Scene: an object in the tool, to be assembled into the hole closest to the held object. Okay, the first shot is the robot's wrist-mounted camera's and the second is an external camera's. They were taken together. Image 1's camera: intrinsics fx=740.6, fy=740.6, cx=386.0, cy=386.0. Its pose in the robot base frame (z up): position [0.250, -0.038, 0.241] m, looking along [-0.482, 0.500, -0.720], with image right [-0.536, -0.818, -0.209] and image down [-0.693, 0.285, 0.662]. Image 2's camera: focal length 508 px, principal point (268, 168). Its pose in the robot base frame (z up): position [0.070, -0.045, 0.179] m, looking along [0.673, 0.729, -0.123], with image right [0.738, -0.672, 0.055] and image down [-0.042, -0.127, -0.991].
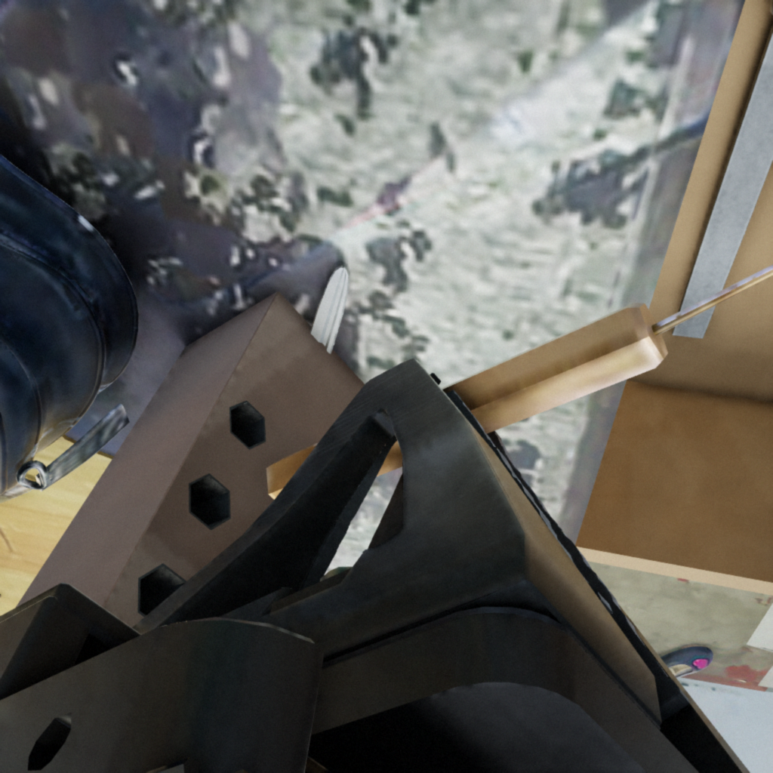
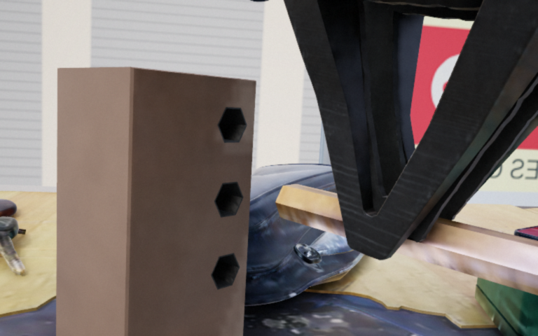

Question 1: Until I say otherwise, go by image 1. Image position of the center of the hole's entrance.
(210, 501)
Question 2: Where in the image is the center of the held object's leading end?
(281, 486)
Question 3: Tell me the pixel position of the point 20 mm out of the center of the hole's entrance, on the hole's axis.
(271, 476)
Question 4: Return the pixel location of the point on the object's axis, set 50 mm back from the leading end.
(491, 396)
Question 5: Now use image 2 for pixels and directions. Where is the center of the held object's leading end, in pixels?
(285, 199)
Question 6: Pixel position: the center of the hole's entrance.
(229, 199)
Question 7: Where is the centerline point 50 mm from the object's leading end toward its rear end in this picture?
(448, 242)
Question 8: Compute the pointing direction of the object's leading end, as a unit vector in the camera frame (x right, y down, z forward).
[-0.73, -0.16, 0.66]
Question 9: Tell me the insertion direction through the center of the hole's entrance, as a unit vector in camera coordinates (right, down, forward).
[-0.74, -0.12, 0.67]
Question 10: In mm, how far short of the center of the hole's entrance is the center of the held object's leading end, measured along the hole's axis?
25 mm
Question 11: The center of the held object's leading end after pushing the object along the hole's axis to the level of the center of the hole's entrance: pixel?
(228, 187)
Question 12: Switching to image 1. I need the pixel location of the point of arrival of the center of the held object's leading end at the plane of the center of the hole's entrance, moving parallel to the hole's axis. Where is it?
(204, 516)
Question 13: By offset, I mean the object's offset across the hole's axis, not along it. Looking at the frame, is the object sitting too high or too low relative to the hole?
Too low
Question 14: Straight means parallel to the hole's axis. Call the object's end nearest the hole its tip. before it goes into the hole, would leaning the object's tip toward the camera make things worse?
yes
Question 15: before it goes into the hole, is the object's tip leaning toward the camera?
yes
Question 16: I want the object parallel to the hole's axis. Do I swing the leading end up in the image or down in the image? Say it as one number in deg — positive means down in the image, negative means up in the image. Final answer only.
-1
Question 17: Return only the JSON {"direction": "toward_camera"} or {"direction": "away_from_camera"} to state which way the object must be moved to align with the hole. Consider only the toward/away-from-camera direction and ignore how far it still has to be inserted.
{"direction": "away_from_camera"}
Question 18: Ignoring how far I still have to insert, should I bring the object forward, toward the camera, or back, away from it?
I should bring it back.
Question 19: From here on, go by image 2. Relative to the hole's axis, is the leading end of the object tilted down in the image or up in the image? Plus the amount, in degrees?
up, 2°
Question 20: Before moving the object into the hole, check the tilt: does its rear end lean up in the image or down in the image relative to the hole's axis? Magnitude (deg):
down, 2°
